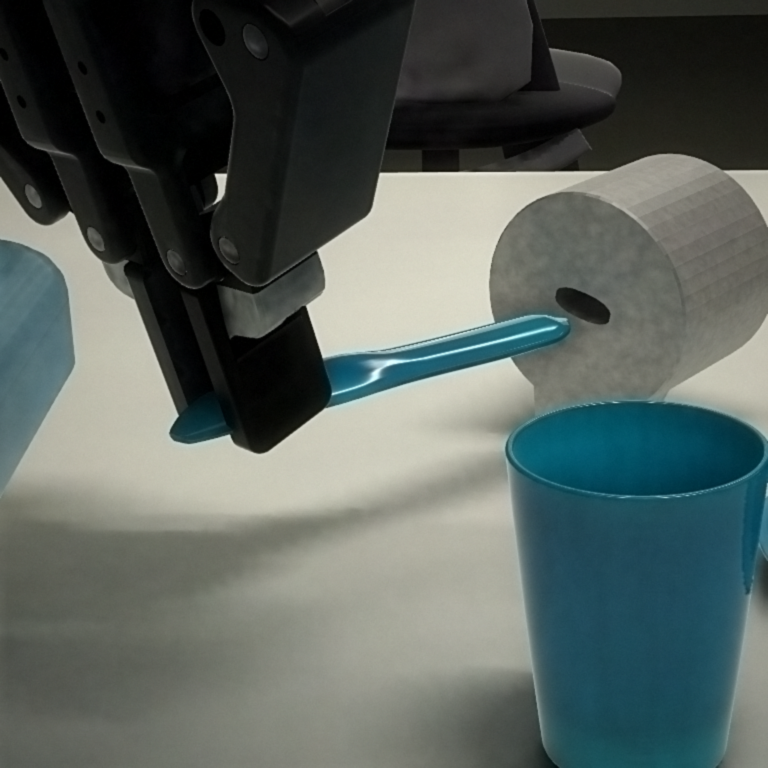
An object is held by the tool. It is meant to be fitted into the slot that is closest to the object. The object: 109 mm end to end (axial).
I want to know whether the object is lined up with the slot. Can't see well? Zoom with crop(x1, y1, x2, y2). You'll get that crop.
crop(420, 210, 680, 470)
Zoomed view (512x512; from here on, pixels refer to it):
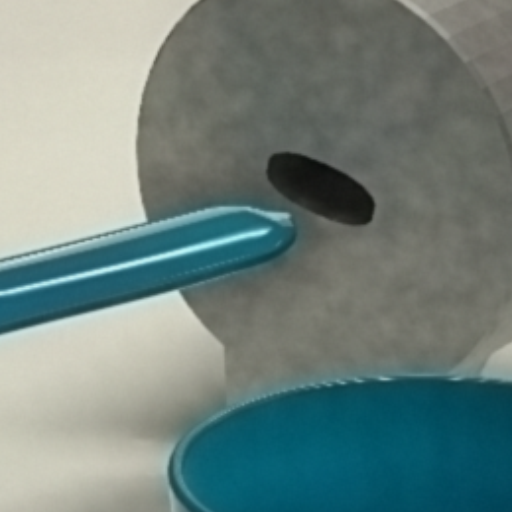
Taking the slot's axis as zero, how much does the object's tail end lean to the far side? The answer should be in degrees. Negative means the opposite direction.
8
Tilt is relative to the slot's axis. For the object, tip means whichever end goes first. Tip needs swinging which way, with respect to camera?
Away from the camera.
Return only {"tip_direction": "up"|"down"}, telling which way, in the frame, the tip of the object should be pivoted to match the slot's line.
{"tip_direction": "up"}
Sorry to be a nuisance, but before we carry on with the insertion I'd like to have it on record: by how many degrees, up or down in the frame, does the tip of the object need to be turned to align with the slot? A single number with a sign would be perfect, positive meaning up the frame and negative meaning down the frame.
+8°
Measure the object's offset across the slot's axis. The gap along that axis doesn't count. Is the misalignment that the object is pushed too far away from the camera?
Yes
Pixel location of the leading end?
(286, 221)
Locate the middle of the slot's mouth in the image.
(320, 188)
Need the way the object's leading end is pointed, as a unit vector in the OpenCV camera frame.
[0.76, -0.20, 0.61]
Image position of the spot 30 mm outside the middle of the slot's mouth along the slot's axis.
(170, 260)
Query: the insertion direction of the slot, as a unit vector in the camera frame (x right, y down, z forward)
[0.62, -0.29, 0.73]
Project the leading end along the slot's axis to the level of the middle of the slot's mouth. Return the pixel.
(297, 215)
